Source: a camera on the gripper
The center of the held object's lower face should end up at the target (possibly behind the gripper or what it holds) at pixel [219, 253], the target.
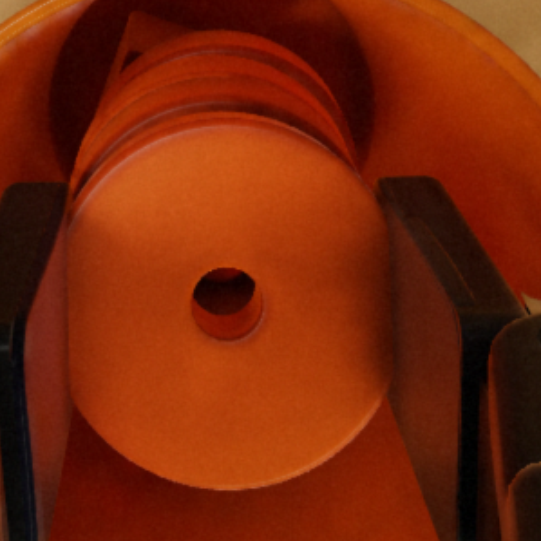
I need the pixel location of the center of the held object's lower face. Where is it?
(222, 281)
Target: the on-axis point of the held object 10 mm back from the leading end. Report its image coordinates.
(225, 302)
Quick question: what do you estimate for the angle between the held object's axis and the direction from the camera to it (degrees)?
12 degrees
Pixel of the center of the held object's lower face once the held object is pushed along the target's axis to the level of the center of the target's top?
(220, 254)
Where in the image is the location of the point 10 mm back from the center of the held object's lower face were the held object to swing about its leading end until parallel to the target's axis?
(226, 323)
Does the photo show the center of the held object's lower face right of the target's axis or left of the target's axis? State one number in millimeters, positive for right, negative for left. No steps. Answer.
0
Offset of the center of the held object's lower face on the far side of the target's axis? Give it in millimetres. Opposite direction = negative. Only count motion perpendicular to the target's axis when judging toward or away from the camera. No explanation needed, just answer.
0
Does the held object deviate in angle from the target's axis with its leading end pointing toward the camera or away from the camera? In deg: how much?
Away, 12 degrees
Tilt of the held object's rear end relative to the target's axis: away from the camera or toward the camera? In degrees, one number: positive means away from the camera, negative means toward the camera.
-12
